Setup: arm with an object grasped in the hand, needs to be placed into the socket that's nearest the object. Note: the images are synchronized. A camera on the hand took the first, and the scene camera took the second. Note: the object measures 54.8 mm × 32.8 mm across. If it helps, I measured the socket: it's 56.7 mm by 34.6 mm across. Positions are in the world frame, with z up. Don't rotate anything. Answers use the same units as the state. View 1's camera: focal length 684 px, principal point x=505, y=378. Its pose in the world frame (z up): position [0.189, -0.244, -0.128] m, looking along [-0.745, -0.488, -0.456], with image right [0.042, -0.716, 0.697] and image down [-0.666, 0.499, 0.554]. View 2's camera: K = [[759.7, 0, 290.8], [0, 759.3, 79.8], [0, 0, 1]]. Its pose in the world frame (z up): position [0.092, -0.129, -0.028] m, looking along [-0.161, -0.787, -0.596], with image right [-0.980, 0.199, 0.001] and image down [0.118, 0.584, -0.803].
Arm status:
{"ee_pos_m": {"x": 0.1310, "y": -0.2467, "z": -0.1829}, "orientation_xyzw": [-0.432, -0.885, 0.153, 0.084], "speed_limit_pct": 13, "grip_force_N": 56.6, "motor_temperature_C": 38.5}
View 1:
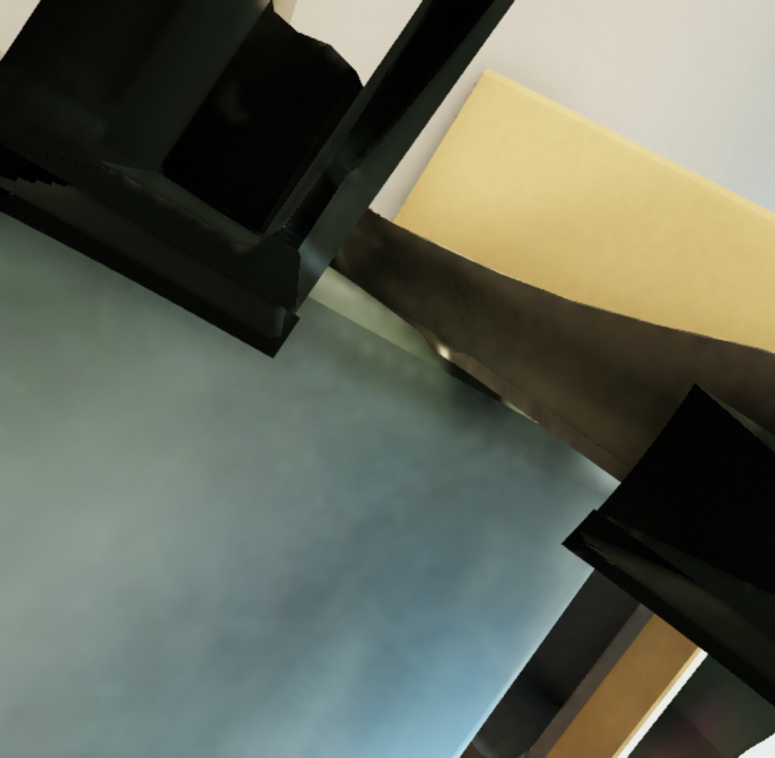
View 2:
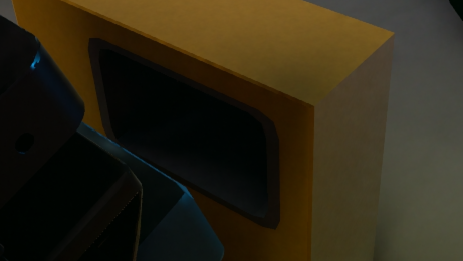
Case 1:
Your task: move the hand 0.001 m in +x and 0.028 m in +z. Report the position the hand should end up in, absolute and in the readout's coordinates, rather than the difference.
{"x": 0.1320, "y": -0.2467, "z": -0.1549}

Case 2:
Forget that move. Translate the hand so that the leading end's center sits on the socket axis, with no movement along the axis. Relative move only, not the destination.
{"x": 0.0013, "y": -0.0014, "z": -0.0006}
